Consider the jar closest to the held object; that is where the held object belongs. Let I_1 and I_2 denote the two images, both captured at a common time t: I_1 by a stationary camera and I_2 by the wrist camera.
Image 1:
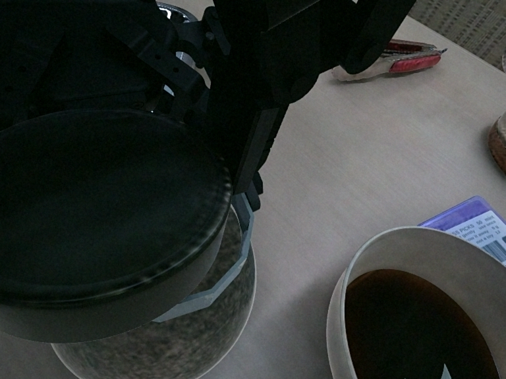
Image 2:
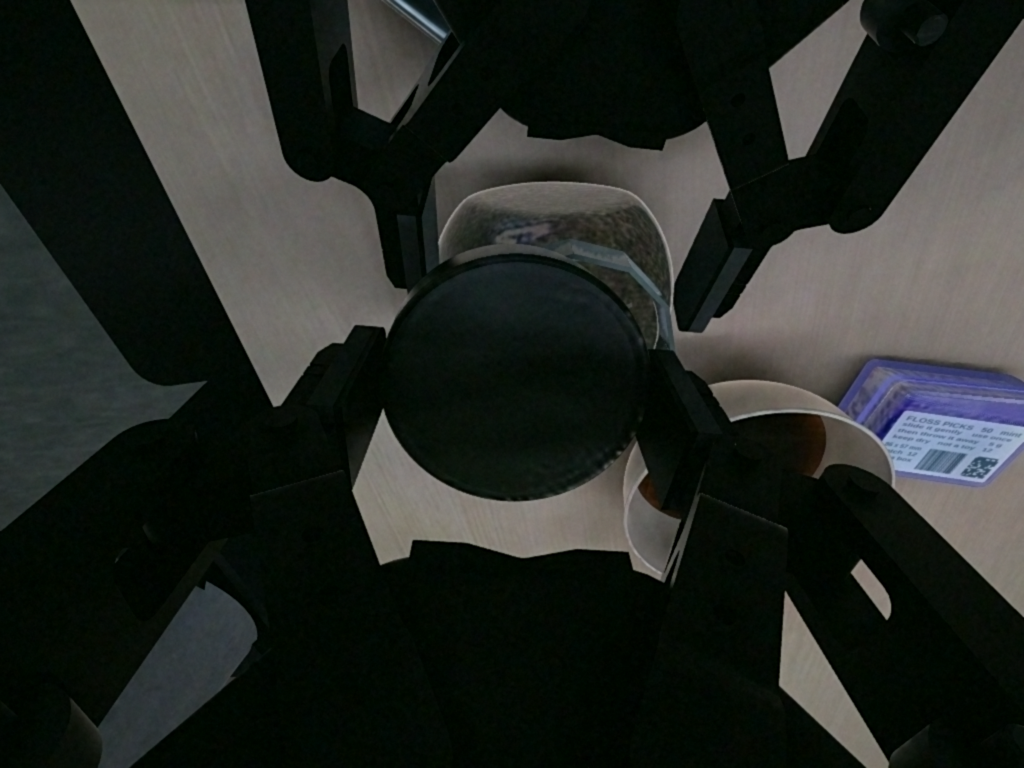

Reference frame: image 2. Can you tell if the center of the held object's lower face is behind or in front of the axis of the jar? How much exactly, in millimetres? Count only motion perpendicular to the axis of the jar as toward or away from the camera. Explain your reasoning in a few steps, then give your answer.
Image 2: leading end at [509, 367], jar at [570, 357]
Image 1: leading end at [106, 220], jar at [165, 213]
Let g be the gap along the axis, d the offset away from image 2's camera, and s the offset to the right in image 2
s ≈ -17.3 mm
In image 2 it looks 0.2 mm out along the axis: 0.51 g + 0.85 d + 0.1 s = 0.2
In image 1 it looks -1.5 mm out along the axis: 0.52 g - 0.75 d + 0.42 s = -1.5
Solving: g = 7.7 mm, d = -2.3 mm
Answer: In front, 2.3 mm
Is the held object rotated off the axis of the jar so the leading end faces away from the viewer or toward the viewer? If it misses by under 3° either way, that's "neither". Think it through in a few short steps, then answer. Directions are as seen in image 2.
If it were straight, the held object would be seen about 31° from end-on
It's seen about 23° from end-on
Its back end leans 31 - 23 = 8° toward the viewer, so its leading end points away from the viewer
Answer: Away
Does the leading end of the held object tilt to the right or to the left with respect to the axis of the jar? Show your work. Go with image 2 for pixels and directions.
Leading end at [509, 367]
10 mm back along its center line: [510, 382]
If it were straight, that would be at [508, 387]
The difference has a component of 1.8 px to the right
At about 3.82 px/mm, that's 1.8 / 3.82 = 0.5 mm
Its back end leans asin(0.5 / 10) = 3° that way, so its leading end points to the left
Answer: Left
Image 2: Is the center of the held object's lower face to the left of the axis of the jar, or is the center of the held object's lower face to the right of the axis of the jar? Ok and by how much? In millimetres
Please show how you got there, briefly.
Leading end at [509, 367], jar at [570, 357]
Gap along the axis ≈ 7.8 mm
Pushed straight on, it lands at [510, 353]
Its miss has a component of 59.2 px to the left
Scale that way ≈ 3.42 px/mm
Offset = 59.2 / 3.42 = 17.3 mm
Answer: Left, 17.3 mm
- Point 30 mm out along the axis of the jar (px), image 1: [164, 153]
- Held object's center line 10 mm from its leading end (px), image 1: [100, 196]
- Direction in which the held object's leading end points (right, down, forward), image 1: [-0.16, 0.70, 0.70]
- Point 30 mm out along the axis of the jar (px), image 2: [579, 420]
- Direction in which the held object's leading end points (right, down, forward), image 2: [-0.01, -0.42, 0.91]
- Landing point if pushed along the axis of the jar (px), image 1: [110, 233]
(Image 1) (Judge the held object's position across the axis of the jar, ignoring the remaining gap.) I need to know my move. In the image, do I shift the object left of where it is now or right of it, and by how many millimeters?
Right of it, 17.0 mm
